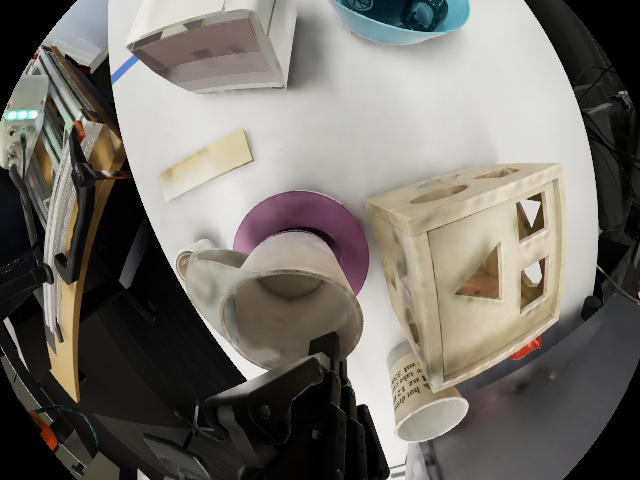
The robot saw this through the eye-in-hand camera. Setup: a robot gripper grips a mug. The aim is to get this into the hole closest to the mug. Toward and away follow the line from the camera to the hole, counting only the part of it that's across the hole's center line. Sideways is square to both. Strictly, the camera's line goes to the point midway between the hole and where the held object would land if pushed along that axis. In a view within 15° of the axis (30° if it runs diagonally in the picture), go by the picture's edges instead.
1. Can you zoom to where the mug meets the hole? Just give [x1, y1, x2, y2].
[190, 190, 370, 370]
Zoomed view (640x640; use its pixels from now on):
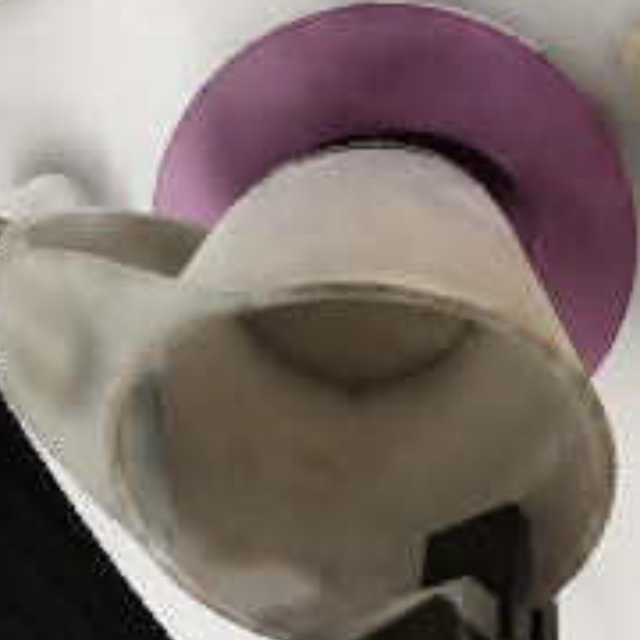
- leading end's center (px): [360, 270]
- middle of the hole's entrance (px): [387, 257]
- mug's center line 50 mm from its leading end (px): [361, 348]
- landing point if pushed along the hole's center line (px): [365, 257]
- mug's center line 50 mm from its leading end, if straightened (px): [329, 346]
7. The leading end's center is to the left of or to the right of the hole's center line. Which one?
left
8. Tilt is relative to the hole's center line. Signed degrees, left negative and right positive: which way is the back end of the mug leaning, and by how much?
+8°
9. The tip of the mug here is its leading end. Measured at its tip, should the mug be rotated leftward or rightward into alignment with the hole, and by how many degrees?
Rightward, 8°
